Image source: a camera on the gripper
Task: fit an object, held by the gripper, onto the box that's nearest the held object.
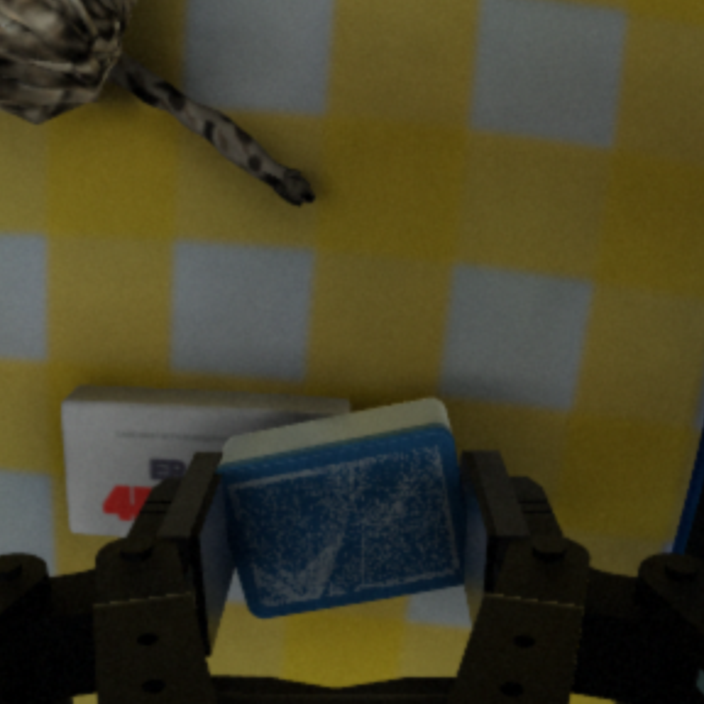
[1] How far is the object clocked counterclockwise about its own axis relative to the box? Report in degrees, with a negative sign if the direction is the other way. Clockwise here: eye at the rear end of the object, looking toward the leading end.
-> +15
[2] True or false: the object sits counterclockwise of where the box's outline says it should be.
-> True.
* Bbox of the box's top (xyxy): [57, 400, 351, 554]
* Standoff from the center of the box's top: 6.1 mm
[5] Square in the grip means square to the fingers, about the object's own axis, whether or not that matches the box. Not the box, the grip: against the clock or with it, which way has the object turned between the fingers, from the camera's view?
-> against
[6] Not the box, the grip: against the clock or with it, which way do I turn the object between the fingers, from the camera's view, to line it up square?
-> with
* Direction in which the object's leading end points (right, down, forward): [0.07, -0.41, 0.91]
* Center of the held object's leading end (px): [347, 486]
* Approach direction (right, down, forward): [0.08, -0.40, 0.91]
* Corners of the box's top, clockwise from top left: [57, 400], [351, 415], [342, 554], [67, 535]
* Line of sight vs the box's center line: 25°
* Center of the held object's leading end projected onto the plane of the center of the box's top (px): [348, 474]
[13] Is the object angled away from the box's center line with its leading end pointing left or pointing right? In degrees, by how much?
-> 0°
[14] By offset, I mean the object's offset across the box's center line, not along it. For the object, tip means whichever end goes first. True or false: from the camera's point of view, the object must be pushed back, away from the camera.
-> True
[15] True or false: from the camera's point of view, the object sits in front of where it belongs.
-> True
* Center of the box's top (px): [201, 478]
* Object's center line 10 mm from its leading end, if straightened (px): [346, 508]
